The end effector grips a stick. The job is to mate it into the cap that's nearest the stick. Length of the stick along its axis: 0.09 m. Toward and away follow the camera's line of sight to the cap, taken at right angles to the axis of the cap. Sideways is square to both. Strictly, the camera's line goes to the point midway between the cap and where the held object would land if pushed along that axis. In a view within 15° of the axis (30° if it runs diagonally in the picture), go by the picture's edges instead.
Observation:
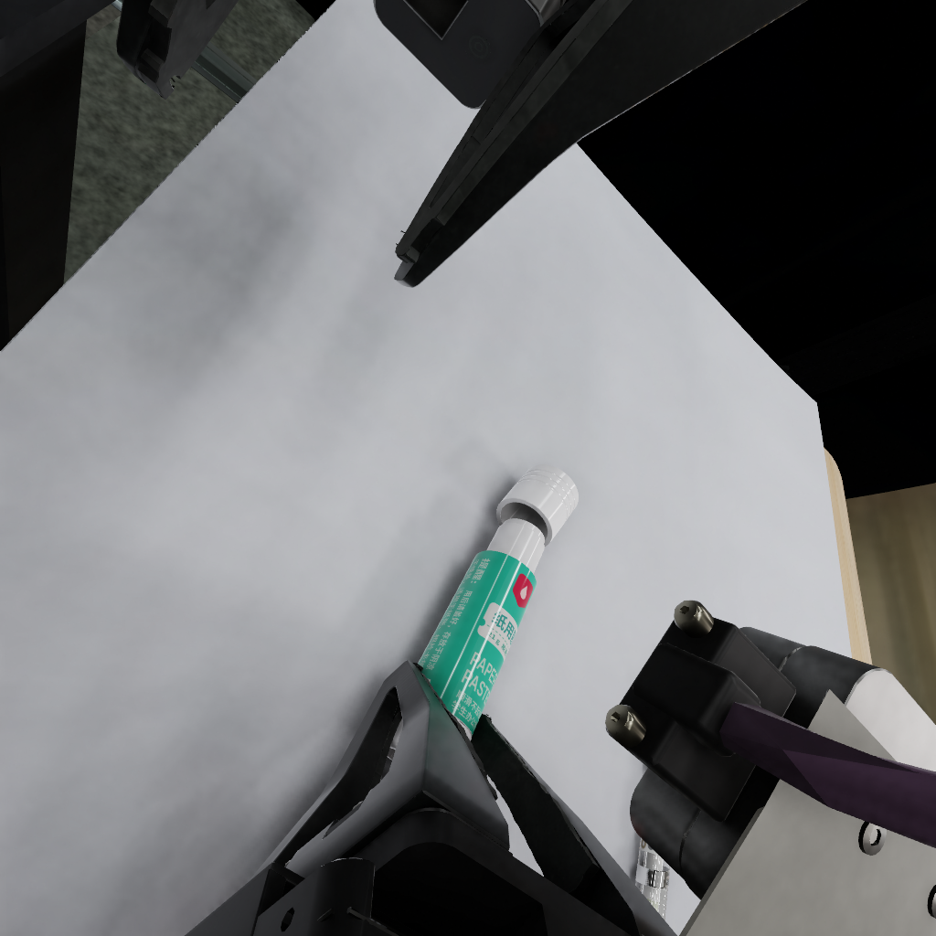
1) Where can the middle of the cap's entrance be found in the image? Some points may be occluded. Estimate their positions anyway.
[523, 524]
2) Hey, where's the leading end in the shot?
[523, 533]
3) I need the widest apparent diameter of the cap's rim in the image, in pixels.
53
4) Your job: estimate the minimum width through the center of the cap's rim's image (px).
34
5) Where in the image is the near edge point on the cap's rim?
[534, 509]
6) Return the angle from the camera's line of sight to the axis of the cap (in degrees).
50
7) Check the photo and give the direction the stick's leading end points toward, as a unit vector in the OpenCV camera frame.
[0.42, -0.67, 0.61]
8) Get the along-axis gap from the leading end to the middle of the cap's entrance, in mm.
3
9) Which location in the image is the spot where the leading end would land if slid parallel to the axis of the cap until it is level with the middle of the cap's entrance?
[527, 528]
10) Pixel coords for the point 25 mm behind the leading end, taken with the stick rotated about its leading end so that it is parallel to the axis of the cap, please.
[490, 575]
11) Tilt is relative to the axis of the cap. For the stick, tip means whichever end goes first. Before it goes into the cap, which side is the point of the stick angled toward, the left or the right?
It's angled toward the left.
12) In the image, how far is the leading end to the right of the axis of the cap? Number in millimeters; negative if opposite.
2
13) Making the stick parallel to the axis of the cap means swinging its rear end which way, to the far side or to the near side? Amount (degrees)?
5° to the near side
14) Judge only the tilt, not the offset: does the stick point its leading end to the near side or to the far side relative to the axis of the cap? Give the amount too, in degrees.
5° to the near side
